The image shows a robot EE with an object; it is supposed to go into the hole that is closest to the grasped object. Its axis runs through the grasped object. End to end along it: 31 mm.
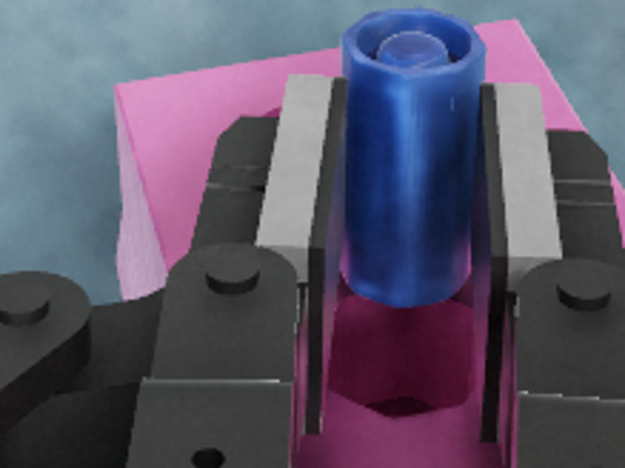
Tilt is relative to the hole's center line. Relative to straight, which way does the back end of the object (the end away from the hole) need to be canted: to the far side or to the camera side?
Camera side
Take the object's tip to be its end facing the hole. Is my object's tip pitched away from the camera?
No.
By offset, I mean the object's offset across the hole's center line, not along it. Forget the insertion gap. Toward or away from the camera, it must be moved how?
Toward the camera
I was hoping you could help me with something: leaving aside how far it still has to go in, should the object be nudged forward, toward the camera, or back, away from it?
forward
